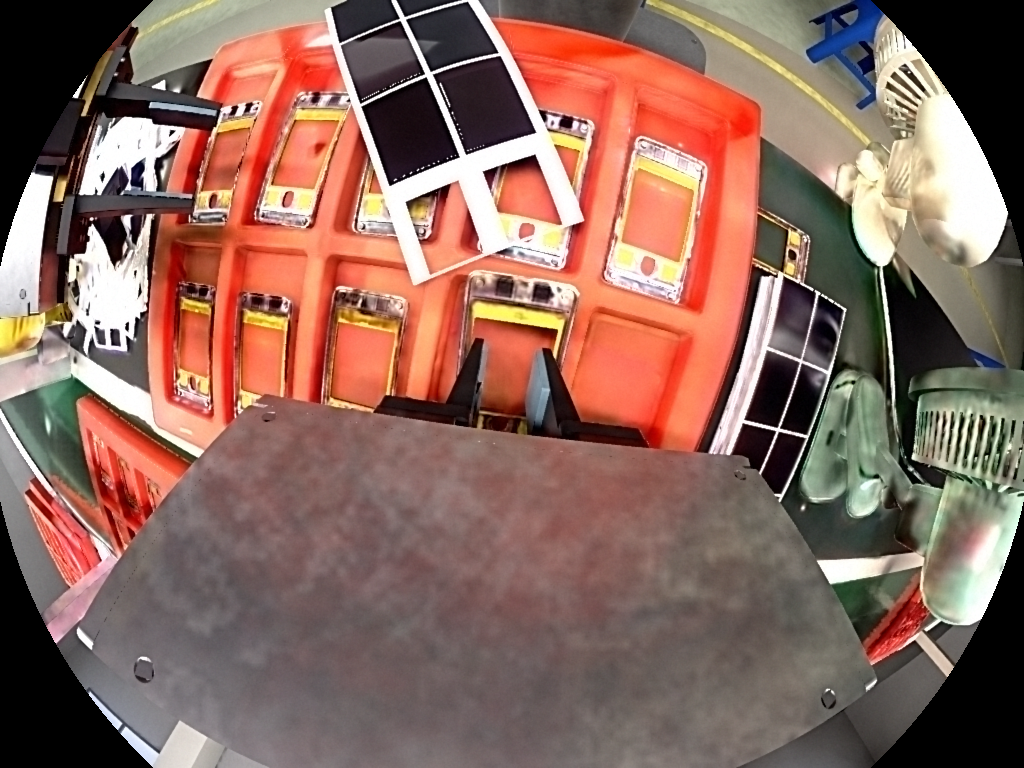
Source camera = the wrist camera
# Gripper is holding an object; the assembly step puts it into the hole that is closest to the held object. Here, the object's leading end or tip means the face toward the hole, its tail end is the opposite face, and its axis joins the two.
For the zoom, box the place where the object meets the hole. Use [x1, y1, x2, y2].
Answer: [210, 70, 820, 680]
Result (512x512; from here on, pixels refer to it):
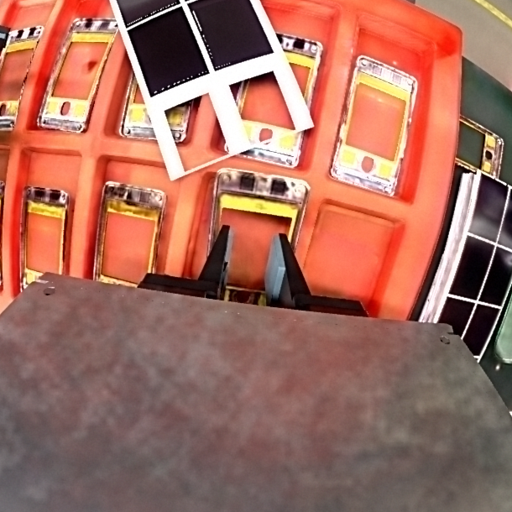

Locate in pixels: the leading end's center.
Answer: x=250, y=253

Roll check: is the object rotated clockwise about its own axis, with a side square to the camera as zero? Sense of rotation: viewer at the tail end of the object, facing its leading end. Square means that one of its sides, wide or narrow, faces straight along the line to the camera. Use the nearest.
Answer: yes

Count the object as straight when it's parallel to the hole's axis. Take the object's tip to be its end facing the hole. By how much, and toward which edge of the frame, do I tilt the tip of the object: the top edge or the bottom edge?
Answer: 17° toward the bottom edge

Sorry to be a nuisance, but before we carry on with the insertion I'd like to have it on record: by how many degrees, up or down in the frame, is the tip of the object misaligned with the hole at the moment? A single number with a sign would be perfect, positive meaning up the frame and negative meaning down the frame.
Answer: +17°

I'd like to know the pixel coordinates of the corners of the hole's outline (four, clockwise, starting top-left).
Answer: x=202, y=169, x=302, y=191, x=258, y=366, x=172, y=349

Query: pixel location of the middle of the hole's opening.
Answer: x=231, y=276

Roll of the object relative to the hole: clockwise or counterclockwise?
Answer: counterclockwise

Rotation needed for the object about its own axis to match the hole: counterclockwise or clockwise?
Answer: clockwise

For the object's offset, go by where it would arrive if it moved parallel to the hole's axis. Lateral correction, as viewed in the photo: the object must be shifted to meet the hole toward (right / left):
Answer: Left

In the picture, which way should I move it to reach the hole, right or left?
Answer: left

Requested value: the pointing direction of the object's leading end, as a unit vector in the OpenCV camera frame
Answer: [0.00, -0.51, 0.86]

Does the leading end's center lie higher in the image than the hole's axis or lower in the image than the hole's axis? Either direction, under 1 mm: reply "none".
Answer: higher

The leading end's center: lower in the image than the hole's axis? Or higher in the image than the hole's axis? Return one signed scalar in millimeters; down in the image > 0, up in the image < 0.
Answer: -19.4

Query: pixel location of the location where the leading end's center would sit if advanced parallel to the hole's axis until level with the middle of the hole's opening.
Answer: x=250, y=247

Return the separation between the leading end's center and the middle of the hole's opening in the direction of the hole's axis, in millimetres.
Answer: 18.5 mm
